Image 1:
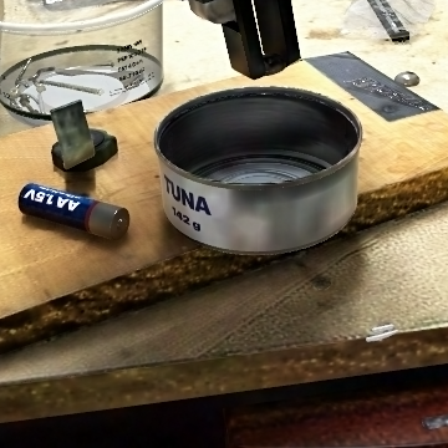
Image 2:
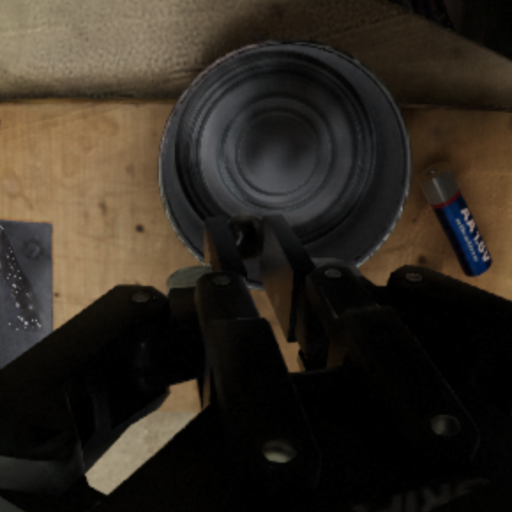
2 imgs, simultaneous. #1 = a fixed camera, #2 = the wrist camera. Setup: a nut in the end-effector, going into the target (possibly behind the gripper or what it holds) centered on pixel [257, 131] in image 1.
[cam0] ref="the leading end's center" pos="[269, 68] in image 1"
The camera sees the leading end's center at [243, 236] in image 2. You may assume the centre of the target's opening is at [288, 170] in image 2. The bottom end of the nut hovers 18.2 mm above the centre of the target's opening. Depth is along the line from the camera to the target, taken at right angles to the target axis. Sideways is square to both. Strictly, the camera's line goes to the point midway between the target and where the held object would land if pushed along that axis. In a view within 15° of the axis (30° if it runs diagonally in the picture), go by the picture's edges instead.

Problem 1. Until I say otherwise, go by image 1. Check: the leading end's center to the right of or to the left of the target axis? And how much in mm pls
right, 5.9 mm

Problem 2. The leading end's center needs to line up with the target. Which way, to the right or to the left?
left

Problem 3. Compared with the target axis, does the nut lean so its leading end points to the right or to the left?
right

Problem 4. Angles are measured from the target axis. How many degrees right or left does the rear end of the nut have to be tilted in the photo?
7° right.

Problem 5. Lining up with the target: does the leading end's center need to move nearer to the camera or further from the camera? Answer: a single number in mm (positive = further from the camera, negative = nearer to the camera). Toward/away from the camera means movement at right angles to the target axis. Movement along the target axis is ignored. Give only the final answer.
-21.9
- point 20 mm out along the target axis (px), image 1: [255, 87]
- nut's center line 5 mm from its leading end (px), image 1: [267, 57]
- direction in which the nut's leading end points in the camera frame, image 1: [0.19, 0.83, 0.53]
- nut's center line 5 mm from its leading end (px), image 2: [246, 243]
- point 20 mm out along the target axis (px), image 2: [297, 185]
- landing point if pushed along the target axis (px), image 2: [240, 218]
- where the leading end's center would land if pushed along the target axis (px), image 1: [270, 107]

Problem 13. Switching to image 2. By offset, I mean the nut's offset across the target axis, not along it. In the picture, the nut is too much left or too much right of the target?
Too much left
